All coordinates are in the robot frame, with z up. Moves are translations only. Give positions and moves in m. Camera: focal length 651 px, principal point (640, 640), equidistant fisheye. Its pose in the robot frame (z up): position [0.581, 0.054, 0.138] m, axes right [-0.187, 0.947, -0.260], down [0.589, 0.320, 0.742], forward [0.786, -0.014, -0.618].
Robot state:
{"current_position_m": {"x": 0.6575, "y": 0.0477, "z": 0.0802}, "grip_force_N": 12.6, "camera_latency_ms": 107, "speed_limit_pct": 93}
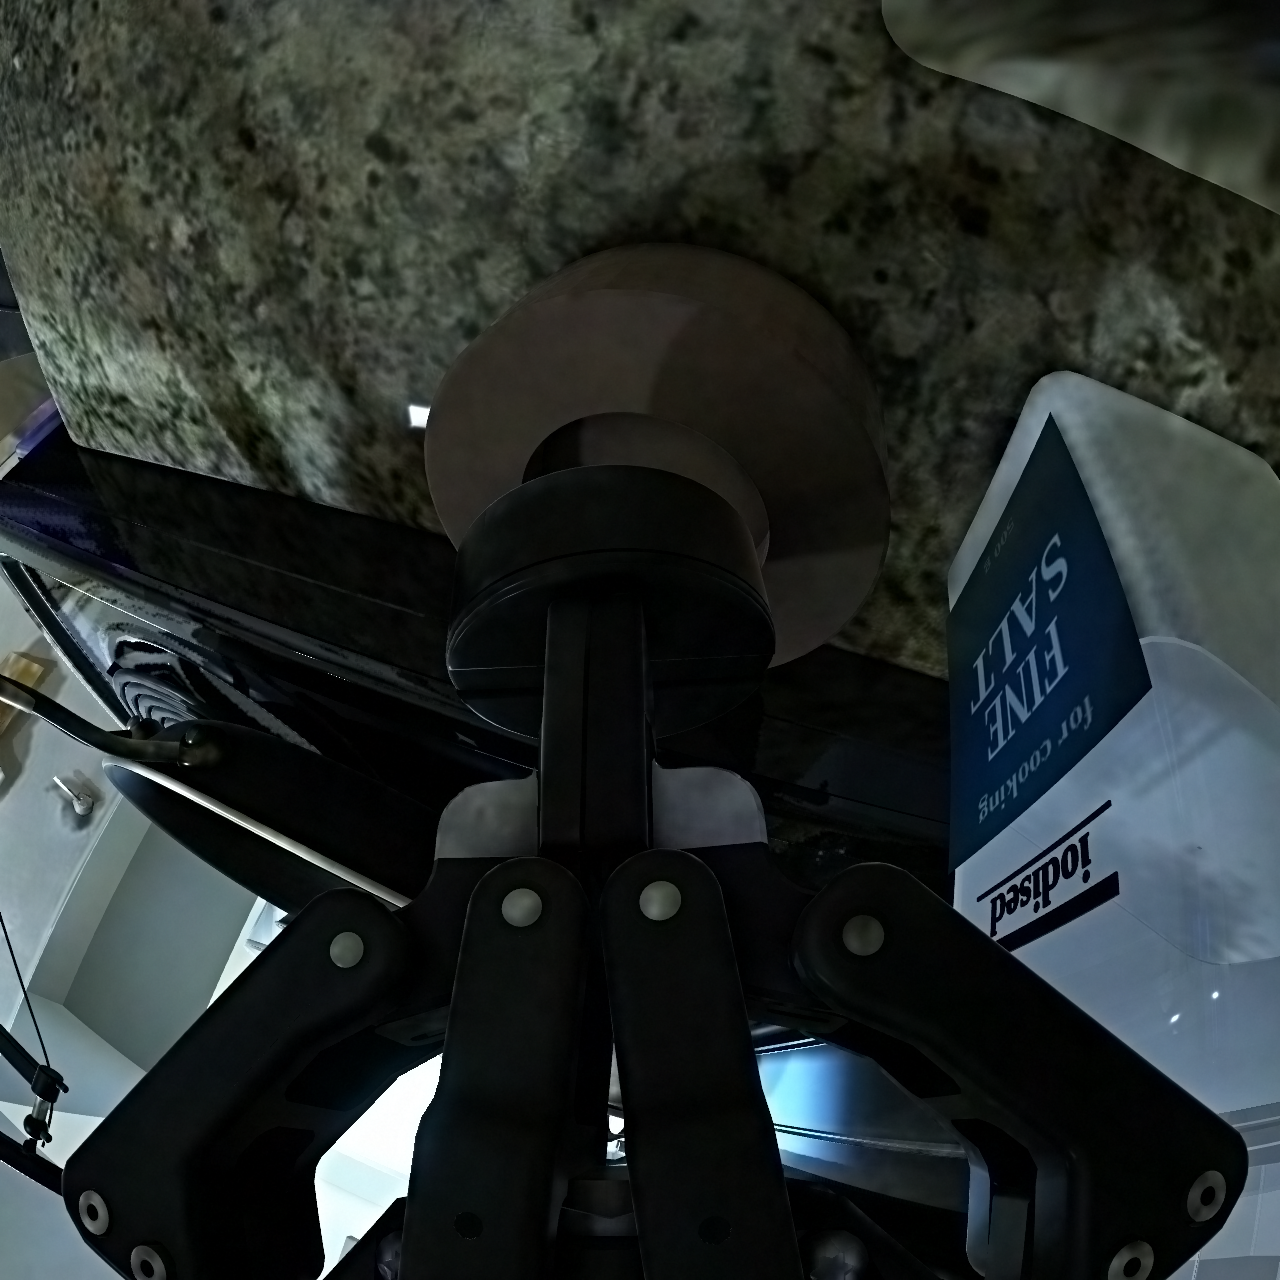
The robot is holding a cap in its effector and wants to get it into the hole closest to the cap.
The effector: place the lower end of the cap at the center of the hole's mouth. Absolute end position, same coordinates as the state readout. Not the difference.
{"x": 0.6648, "y": 0.0493, "z": 0.0560}
